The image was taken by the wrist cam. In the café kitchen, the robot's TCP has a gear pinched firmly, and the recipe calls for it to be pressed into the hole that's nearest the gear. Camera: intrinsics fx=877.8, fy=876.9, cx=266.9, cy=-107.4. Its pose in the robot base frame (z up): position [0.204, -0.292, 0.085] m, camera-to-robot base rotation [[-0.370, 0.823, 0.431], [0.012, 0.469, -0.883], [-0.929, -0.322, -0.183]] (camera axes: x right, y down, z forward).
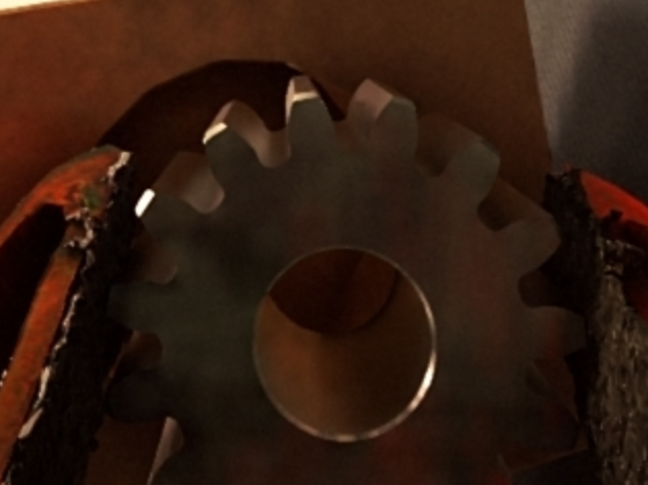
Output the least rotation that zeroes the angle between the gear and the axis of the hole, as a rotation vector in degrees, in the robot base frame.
[-11, -8, 2]
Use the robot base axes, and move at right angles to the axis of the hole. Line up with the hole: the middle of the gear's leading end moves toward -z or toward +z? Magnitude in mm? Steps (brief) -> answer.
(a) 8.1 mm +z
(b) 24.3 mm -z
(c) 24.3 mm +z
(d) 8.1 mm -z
Move to the right ≈ -8.2 mm, along [-0.24, -0.18, -0.95]
Move toward the bottom of the picture ≈ -1.0 mm, along [0.77, 0.56, -0.30]
z: -8.2 × -0.95 + -1.0 × -0.3 = 8.1 mm
Answer: a
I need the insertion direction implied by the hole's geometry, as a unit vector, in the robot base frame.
[0.58, -0.81, 0.00]
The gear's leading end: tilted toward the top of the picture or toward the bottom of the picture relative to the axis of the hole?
Down
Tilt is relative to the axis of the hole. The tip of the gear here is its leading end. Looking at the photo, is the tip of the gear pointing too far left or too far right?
It's pointing too far right.
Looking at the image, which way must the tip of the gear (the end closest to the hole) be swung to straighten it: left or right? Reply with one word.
left
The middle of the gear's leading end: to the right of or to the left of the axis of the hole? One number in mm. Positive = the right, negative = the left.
+8.2
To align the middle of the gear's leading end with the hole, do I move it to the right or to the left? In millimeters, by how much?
Left, 8.2 mm
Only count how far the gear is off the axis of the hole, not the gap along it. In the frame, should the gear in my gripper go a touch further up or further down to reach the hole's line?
up
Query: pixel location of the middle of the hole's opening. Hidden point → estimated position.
(244, 238)
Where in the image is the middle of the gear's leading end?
(328, 262)
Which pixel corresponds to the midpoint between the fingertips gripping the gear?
(338, 241)
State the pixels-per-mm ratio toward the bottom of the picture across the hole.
8.5
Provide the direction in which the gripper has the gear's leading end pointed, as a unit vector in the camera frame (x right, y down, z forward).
[0.02, 0.14, 0.99]
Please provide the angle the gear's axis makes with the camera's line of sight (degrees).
15 deg
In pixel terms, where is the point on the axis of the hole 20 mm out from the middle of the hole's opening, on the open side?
(285, 295)
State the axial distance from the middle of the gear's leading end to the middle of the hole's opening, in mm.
7.9 mm
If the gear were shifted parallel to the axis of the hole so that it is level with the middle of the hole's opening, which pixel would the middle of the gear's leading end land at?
(310, 242)
